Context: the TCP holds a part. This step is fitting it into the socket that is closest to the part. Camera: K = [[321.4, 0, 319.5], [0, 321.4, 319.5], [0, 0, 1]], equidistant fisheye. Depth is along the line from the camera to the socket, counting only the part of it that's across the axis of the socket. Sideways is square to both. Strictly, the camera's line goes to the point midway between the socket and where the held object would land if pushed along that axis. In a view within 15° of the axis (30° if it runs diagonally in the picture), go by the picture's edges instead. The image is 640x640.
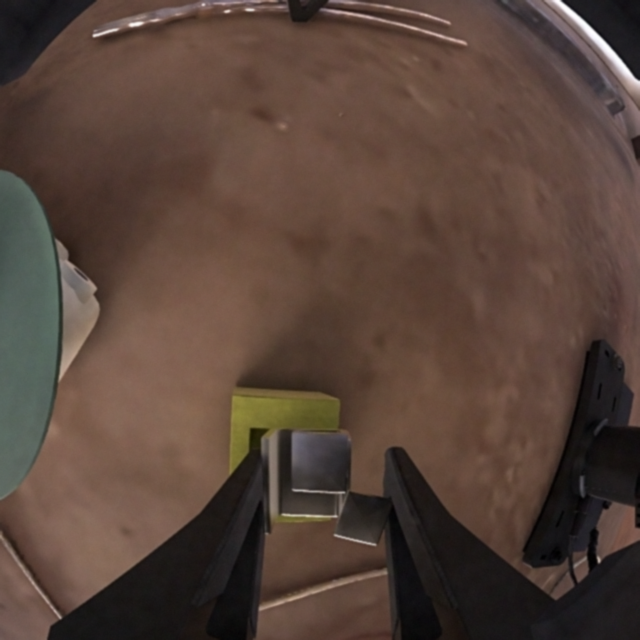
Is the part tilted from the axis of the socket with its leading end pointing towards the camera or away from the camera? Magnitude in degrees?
away, 9°
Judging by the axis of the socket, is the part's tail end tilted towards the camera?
yes
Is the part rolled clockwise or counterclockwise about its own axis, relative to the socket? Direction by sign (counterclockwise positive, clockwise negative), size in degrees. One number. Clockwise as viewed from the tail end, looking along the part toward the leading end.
3
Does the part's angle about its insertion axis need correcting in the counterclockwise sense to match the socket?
No.
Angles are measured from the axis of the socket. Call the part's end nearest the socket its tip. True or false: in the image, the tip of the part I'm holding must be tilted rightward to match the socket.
False
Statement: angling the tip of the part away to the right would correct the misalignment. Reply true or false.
false
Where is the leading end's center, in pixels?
(309, 473)
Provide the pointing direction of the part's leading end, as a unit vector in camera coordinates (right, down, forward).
[0.02, 0.17, 0.98]
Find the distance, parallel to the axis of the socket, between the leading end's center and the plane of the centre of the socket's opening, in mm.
13.8 mm
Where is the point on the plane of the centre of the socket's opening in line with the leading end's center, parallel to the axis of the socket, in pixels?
(301, 461)
